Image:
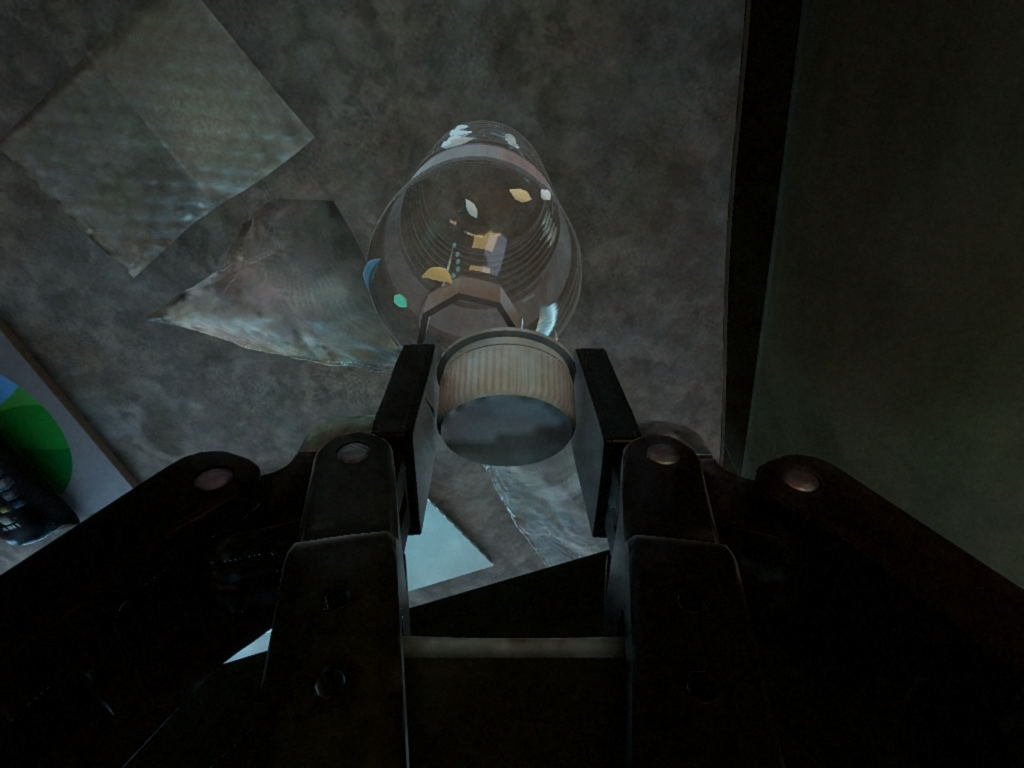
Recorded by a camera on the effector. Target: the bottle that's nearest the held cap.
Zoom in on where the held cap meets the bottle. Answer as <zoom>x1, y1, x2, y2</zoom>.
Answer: <zoom>380, 200, 690, 510</zoom>
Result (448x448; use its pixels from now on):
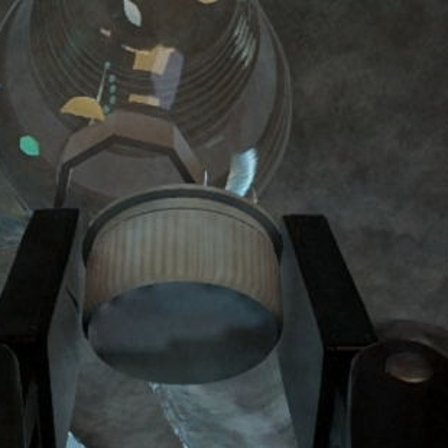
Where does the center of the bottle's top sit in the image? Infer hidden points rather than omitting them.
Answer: (127, 207)
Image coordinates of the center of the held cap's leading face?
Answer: (182, 251)
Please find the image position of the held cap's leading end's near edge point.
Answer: (188, 182)
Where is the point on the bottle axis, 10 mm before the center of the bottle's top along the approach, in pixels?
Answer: (124, 236)
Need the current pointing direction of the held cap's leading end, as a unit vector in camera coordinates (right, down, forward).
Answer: [0.00, -0.79, 0.62]
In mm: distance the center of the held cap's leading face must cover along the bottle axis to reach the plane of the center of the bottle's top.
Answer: 7.9 mm
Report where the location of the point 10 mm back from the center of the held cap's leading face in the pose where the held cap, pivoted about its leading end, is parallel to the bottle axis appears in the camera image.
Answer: (183, 285)
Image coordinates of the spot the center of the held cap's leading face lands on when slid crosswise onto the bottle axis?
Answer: (125, 229)
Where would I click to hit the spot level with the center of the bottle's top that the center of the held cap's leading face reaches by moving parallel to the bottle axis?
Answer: (182, 228)
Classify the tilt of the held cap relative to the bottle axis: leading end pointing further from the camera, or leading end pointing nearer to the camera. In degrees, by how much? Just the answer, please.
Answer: Nearer, 22°
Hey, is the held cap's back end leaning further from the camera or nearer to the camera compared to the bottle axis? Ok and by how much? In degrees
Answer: Further, 22°
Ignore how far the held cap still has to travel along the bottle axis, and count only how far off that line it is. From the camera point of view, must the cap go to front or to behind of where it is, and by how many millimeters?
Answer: To front, 3.4 mm
